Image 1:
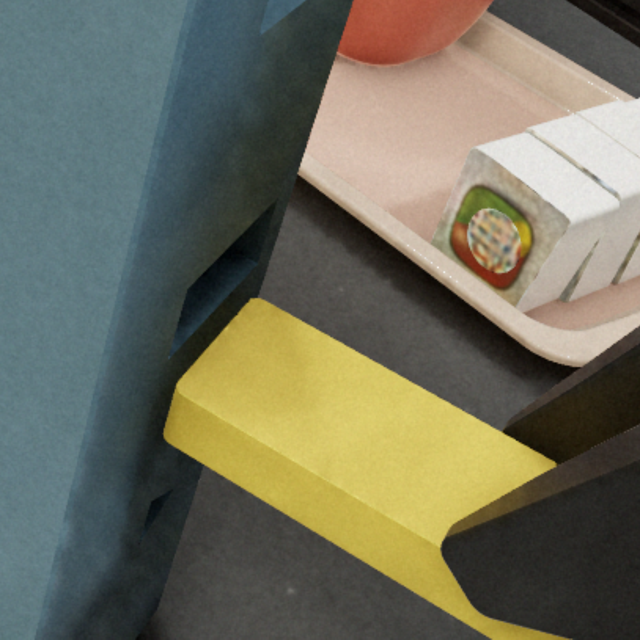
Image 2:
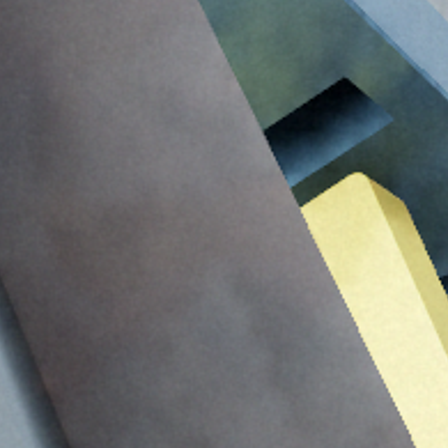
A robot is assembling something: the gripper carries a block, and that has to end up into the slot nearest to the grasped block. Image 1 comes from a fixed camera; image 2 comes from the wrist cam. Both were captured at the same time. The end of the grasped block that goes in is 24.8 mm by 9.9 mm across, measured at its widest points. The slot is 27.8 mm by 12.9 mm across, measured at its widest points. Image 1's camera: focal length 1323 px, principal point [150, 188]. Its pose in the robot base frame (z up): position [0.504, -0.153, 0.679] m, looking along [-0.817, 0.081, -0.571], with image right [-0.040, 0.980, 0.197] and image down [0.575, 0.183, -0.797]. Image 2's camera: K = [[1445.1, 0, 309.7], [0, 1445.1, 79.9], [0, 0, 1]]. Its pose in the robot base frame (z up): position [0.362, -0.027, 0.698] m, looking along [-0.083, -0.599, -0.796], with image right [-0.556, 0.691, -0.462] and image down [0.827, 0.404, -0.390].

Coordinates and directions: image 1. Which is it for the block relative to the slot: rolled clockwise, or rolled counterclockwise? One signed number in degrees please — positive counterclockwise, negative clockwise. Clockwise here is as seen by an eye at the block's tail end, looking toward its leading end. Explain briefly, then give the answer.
Across its leading end, its midline runs from [199, 385] to [214, 337]
Matched to the slot, that would run from [198, 386] to [214, 337]
So it's rolled about 2° counterclockwise
=> 2
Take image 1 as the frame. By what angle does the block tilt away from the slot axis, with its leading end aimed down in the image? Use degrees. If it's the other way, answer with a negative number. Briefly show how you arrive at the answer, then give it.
Leading end at [206, 362]
30 mm back along its center line: [394, 470]
If it were straight, that would be at [396, 466]
The difference has a component of 4.3 px down in the image
At about 7.39 px/mm, that's 4.3 / 7.39 = 0.6 mm
Its tail end leans asin(0.6 / 30) = 1° that way, so its leading end points up in the image
=> -1
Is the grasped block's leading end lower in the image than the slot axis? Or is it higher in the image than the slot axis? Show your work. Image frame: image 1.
Leading end at [206, 362], slot at [225, 275]
Gap along the axis ≈ 2.4 mm
Pushed straight in, it lands at [192, 354]
Its miss has a component of 84.8 px down in the image
Scale that way ≈ 7.04 px/mm
Offset = 84.8 / 7.04 = 12.0 mm
=> Lower
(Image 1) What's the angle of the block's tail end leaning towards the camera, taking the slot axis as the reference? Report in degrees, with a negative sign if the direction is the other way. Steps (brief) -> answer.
If it were straight, the block would be seen about 77° from end-on
It's seen about 77° from end-on
Its tail end leans 77 - 77 = 0°
=> 0
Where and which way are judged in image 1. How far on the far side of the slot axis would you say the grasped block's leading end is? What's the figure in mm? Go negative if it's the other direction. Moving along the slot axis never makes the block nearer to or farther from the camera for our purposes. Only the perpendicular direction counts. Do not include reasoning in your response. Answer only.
4.8
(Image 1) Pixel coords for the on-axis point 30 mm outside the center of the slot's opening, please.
[419, 377]
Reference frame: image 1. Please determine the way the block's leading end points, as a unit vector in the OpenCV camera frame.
[-0.83, -0.45, 0.32]
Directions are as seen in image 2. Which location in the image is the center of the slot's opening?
[270, 164]
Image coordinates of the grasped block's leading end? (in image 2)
[297, 233]
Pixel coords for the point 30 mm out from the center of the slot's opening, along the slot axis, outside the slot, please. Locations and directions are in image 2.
[368, 391]
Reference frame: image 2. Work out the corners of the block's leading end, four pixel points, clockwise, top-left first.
[195, 274], [361, 166], [399, 192], [238, 294]
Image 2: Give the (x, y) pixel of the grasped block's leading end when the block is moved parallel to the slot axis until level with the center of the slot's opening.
[291, 217]
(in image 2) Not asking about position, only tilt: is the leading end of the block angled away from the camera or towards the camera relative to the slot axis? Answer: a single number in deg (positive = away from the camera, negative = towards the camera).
-1
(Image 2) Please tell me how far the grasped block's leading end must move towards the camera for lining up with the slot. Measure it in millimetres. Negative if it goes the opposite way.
13.0
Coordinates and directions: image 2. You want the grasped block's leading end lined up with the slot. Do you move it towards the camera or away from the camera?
Towards
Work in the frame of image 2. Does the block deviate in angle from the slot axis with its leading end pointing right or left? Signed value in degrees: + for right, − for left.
1
